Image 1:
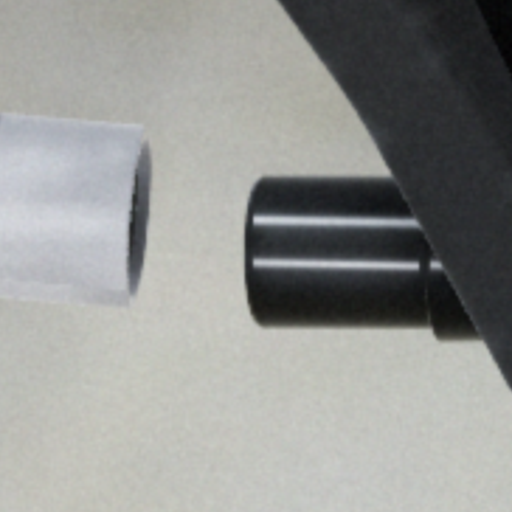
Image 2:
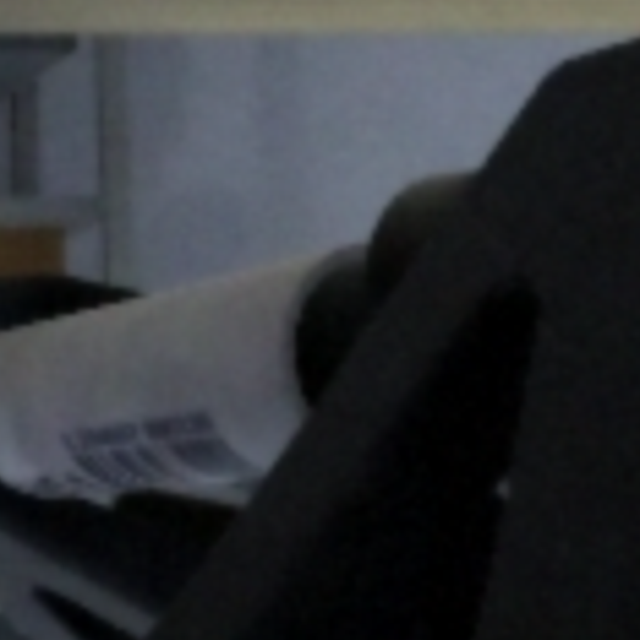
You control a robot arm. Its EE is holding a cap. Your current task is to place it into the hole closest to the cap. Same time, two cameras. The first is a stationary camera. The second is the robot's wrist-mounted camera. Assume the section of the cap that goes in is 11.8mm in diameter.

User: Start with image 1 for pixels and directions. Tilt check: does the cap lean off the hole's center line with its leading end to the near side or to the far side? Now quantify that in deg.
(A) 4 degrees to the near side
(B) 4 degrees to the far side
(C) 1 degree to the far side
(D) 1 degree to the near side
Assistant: B

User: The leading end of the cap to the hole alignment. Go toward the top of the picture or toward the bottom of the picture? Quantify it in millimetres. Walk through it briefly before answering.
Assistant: Leading end at (255, 252), hole at (139, 217)
Gap along the axis ≈ 8.7 mm
Pushed straight in, it lands at (142, 241)
Its miss has a component of 23.4 px toward the bottom of the picture
Scale that way ≈ 13.07 px/mm
Offset = 23.4 / 13.07 = 1.8 mm
Final answer: 1.8 mm up

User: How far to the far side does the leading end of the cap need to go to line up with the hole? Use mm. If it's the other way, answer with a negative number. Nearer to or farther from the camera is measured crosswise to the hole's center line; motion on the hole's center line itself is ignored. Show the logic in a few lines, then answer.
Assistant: Image 1: leading end at (255, 252), hole at (139, 217)
Image 2: leading end at (445, 270), hole at (378, 352)
Let g be the gap along the axis, d the offset away from image 1's camera, and s the offset downward in image 1
s ≈ 1.8 mm
In image 1 it looks 9.1 mm out along the axis: 0.99 g + 0.11 d = 9.1
In image 2 it looks -4.2 mm across the axis (down is positive): -0.92 d - 0.38 s = -4.2
Solving: g = 8.8 mm, d = 3.8 mm
Final answer: -3.8

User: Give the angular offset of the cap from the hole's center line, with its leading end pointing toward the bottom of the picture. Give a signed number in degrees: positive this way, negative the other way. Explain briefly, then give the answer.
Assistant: Leading end at (255, 252)
10 mm back along its center line: (385, 252)
If it were straight, that would be at (385, 263)
The difference has a component of 11.5 px toward the top of the picture
At about 13.1 px/mm, that's 11.5 / 13.1 = 0.9 mm
Its rear end leans asin(0.9 / 10) = 5° that way, so its leading end points toward the bottom of the picture
Final answer: 5
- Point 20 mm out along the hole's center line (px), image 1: (400, 241)
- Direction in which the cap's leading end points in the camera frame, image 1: [-0.97, 0.00, 0.24]
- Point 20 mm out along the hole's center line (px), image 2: (560, 320)
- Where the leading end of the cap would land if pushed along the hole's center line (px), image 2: (371, 286)

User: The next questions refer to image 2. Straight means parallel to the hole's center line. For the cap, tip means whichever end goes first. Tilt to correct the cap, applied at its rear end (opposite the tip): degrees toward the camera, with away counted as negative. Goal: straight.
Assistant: -3°

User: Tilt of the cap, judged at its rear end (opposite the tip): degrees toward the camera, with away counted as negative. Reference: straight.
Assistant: 3°
